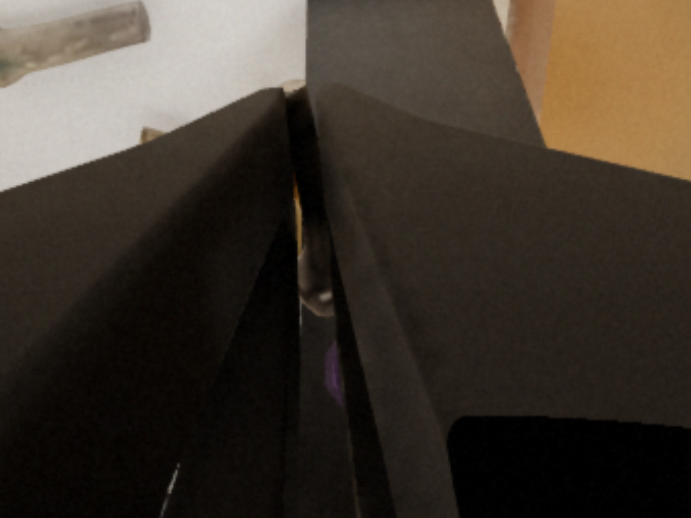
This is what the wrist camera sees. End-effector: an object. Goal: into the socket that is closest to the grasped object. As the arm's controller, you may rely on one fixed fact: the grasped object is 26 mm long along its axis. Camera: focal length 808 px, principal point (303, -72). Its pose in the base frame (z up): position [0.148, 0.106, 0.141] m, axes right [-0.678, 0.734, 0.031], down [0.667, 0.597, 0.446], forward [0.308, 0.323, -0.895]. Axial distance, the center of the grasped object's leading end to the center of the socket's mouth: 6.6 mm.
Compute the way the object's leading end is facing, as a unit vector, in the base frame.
[0.59, 0.76, 0.25]

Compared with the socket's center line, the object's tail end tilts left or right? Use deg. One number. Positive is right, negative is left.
-1

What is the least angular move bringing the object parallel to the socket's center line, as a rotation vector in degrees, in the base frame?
[-11, 9, -2]

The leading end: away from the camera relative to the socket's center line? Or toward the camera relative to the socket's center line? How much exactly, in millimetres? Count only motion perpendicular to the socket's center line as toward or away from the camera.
away, 3.7 mm

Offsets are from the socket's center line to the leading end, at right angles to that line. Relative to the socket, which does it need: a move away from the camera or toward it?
toward

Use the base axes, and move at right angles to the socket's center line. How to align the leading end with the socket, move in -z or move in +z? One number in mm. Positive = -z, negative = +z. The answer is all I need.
-3.4

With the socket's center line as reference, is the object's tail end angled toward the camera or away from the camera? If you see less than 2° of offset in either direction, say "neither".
away

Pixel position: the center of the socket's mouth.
(378, 366)

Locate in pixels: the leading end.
(328, 305)

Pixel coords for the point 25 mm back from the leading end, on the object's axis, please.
(289, 98)

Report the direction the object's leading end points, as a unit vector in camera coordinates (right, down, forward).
[0.17, 0.96, 0.20]

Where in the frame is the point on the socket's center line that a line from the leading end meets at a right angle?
(373, 327)

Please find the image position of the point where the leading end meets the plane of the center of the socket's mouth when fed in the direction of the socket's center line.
(335, 343)

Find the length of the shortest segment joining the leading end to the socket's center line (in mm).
5.8 mm
